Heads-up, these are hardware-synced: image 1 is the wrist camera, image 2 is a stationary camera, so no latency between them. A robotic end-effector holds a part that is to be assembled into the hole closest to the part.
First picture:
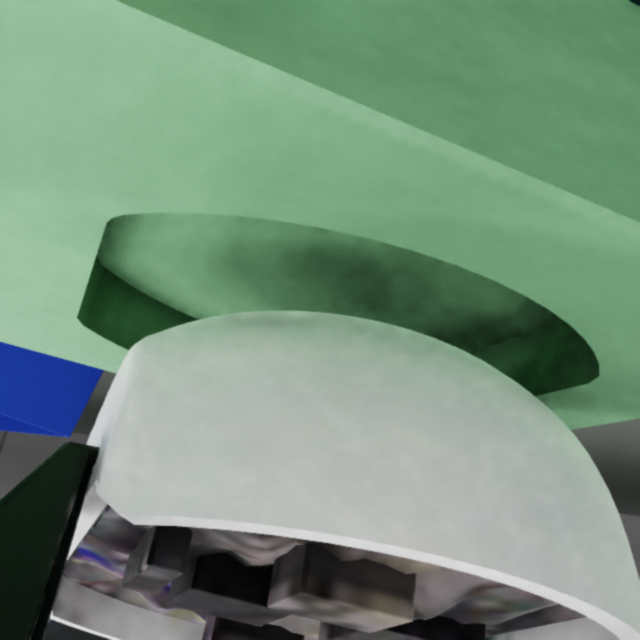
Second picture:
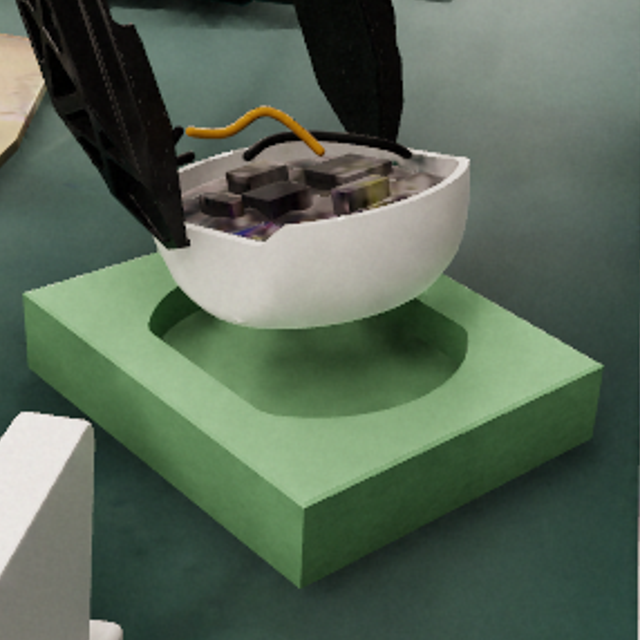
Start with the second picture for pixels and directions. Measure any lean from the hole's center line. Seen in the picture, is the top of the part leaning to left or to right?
left
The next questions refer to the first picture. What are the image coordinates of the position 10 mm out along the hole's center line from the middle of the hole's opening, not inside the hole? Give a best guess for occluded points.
(298, 411)
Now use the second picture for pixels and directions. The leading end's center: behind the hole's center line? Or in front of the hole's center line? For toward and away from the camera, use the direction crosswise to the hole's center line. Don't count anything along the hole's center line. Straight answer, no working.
Behind
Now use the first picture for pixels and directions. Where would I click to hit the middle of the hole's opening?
(311, 347)
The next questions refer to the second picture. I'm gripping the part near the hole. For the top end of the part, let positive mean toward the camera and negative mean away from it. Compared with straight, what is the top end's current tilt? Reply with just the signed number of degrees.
-9
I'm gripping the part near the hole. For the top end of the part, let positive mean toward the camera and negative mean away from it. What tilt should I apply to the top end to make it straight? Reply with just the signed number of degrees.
9
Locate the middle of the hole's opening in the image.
(310, 329)
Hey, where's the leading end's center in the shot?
(322, 284)
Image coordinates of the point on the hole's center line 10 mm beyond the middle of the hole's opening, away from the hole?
(312, 295)
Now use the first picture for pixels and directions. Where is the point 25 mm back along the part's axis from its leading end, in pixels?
(302, 602)
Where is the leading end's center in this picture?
(327, 425)
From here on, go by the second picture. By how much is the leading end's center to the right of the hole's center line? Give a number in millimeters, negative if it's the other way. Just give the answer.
3
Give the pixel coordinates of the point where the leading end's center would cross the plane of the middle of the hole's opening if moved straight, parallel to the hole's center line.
(320, 322)
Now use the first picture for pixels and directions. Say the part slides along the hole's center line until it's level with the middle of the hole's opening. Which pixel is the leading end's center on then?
(341, 354)
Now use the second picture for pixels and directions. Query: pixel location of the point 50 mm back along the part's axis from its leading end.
(291, 92)
